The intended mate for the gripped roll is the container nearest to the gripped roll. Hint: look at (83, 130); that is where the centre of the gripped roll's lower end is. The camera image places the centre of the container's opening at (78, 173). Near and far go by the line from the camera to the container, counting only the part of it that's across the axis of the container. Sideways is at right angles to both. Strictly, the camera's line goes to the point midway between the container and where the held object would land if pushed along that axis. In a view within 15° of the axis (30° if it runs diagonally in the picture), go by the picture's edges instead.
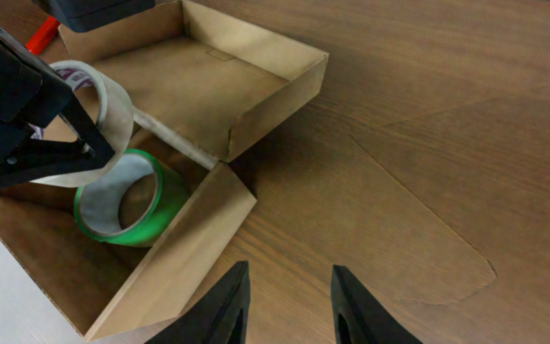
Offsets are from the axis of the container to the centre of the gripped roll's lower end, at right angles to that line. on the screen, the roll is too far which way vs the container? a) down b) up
b
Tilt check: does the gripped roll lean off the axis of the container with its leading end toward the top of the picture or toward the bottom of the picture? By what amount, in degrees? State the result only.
Up, 10 degrees
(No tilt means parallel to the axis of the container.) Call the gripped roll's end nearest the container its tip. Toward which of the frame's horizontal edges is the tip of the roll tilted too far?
Toward the top edge
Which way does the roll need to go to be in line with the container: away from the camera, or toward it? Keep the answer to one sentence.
It needs to go toward the camera.
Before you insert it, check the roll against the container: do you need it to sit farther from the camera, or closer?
Closer
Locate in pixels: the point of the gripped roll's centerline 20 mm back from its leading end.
(57, 120)
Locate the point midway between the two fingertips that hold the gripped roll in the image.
(102, 155)
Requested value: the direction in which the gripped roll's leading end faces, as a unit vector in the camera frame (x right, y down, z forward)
[0.20, 0.22, 0.96]
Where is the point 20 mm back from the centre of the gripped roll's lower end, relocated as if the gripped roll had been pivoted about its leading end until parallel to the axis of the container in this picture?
(59, 116)
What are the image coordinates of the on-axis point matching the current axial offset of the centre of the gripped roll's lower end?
(68, 169)
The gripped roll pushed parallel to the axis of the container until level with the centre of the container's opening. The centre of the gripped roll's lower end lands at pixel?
(92, 135)
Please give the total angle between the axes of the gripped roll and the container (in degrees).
10 degrees
